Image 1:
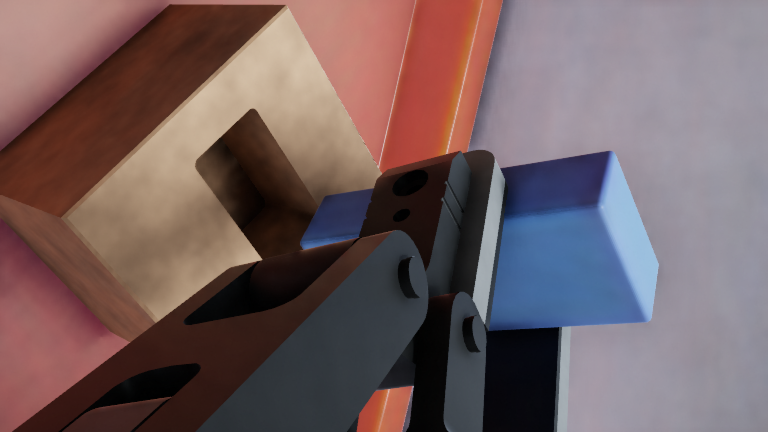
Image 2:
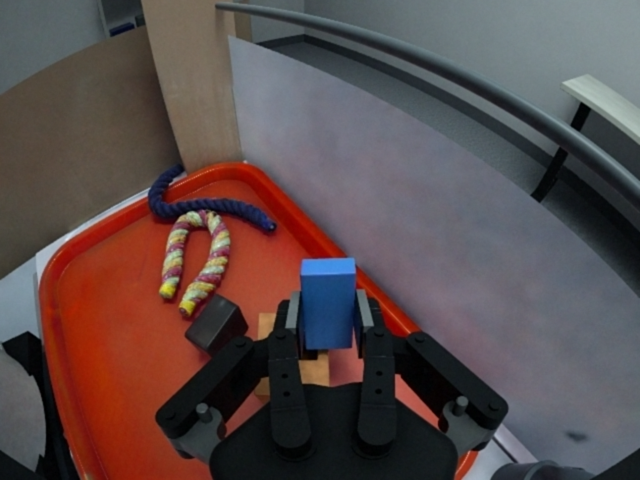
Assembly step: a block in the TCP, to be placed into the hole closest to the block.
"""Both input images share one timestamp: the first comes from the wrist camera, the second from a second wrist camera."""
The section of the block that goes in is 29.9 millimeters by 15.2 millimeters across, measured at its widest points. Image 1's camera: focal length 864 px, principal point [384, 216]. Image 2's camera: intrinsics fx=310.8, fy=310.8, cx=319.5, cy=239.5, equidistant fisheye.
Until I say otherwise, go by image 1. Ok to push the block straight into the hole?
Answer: Not yet. Swing the block's rear end 20° toward the bottom of the picture and 10° to the near side, pivoting on its leading end. Shift the block 1.0 cm toward the top of the picture and 2.1 cm to the near side. Then push it straight in.
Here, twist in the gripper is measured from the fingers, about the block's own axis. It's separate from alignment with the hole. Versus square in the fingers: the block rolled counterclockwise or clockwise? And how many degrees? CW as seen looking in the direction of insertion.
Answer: 0°
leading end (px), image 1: [344, 268]
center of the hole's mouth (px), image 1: [264, 194]
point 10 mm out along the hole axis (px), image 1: [296, 202]
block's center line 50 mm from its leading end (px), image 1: [573, 238]
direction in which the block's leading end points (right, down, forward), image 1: [-0.85, 0.14, 0.51]
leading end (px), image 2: [329, 341]
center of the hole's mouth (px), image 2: [294, 348]
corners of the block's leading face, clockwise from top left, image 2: [306, 333], [351, 332], [352, 349], [306, 350]
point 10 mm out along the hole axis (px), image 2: [293, 343]
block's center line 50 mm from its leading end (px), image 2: [327, 280]
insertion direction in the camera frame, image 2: [-0.02, 0.63, 0.78]
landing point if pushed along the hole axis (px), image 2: [328, 344]
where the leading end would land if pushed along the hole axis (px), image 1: [325, 262]
